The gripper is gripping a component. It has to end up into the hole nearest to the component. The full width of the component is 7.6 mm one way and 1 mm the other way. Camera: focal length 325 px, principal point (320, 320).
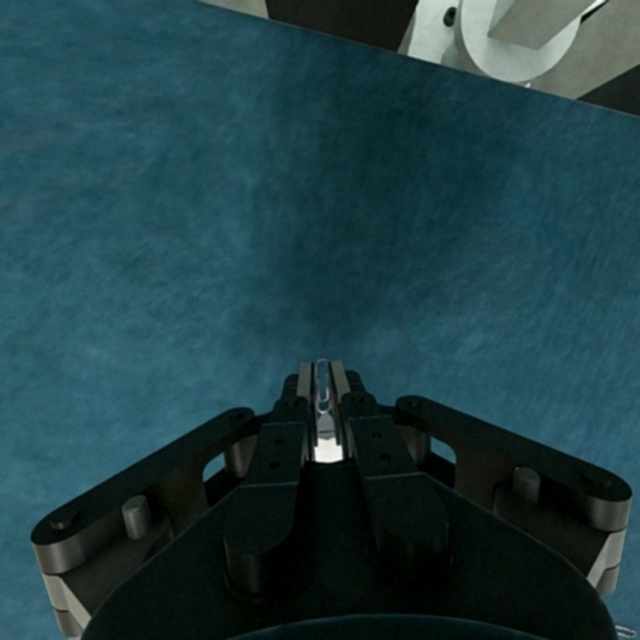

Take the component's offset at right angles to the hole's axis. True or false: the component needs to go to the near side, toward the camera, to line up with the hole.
False
